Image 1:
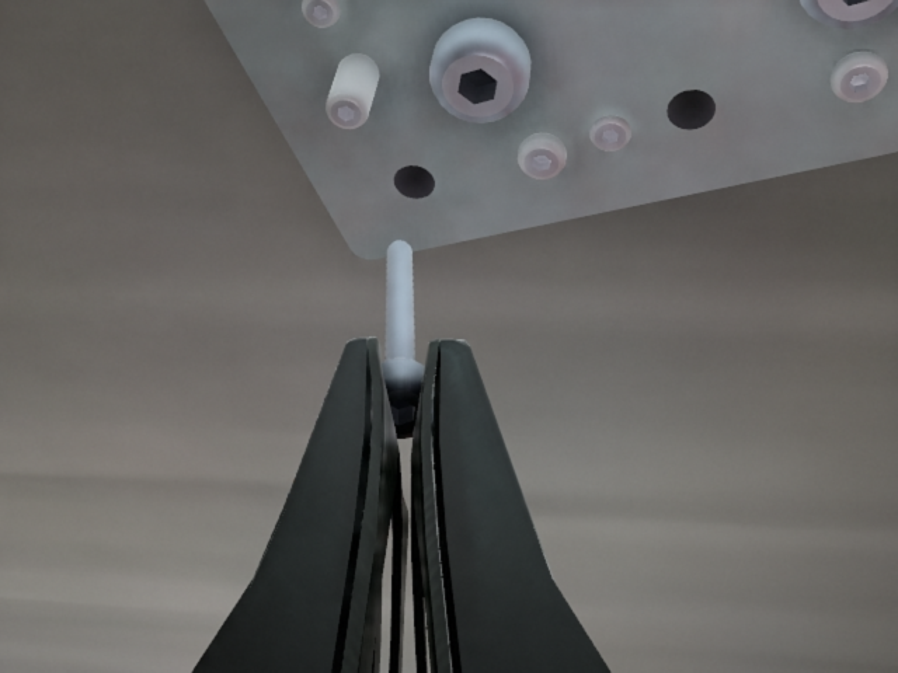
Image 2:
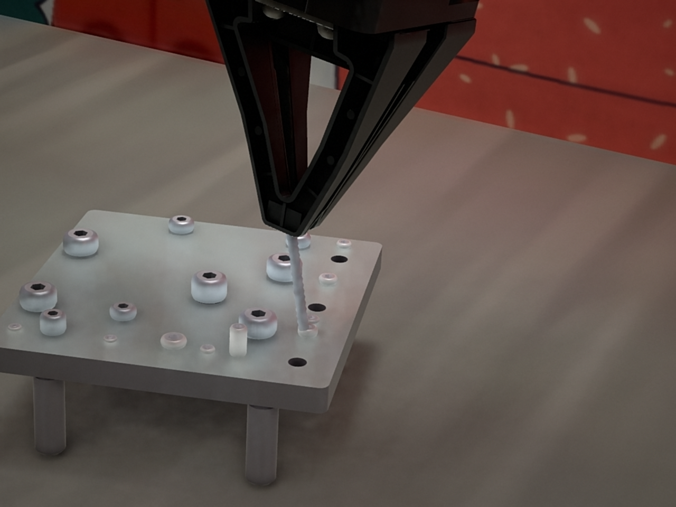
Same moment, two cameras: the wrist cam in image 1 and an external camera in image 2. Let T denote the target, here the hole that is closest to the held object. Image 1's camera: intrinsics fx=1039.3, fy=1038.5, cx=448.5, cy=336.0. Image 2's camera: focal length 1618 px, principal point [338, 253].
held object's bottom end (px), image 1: [399, 249]
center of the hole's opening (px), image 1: [414, 182]
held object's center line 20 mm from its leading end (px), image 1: [399, 321]
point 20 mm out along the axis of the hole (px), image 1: [393, 278]
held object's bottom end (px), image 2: [303, 329]
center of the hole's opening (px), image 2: [297, 362]
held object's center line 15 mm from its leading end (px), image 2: [297, 282]
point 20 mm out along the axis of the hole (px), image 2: [300, 305]
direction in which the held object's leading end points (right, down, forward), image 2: [0.12, 0.98, 0.14]
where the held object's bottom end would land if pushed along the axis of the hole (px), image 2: [302, 364]
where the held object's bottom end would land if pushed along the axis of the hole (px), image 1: [412, 193]

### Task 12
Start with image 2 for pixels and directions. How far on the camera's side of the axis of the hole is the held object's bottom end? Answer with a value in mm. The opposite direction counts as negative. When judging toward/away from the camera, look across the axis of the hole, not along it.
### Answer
1

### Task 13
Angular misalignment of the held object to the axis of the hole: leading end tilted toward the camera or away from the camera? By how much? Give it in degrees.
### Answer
16.4 degrees toward

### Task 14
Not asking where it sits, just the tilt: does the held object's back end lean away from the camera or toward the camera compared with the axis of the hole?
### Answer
away

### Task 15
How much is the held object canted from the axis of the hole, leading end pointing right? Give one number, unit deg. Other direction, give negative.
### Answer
9.8

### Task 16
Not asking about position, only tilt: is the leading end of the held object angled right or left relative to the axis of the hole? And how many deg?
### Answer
9.8 degrees right

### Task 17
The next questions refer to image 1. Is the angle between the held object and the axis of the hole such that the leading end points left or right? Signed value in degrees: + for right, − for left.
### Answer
-5.4
